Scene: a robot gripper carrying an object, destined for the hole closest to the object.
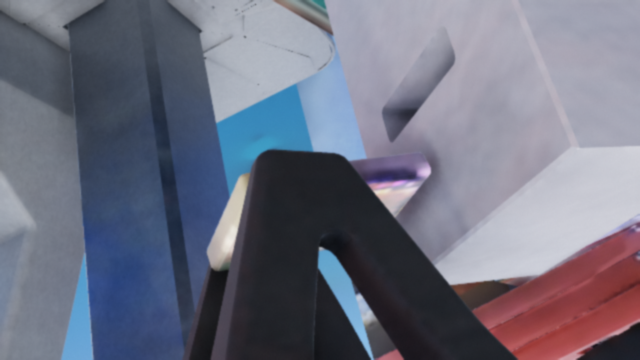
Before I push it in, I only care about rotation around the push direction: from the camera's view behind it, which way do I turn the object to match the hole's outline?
Clockwise
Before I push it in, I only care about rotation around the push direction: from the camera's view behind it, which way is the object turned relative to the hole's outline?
Counterclockwise
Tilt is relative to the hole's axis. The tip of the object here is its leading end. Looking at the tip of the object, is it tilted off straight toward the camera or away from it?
Away
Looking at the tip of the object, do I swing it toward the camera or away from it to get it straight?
Toward
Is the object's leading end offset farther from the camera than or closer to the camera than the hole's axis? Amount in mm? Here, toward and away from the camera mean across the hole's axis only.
0.3 mm farther
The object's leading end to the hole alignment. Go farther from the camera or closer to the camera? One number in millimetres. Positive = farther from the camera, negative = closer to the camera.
-0.3
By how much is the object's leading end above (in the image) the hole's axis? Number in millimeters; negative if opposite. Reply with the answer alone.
-19.6
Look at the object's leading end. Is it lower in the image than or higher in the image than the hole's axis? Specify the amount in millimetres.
19.6 mm lower
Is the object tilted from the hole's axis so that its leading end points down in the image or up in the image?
Up
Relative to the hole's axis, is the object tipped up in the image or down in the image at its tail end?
Down
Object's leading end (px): (399,198)
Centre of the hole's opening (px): (415,88)
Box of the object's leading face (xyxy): [368, 148, 435, 241]
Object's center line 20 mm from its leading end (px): (299,214)
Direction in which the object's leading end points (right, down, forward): [0.87, -0.12, 0.47]
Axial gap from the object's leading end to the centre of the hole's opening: 3.5 mm
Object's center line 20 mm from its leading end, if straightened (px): (293,204)
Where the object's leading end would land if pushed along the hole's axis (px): (416,197)
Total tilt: 8°
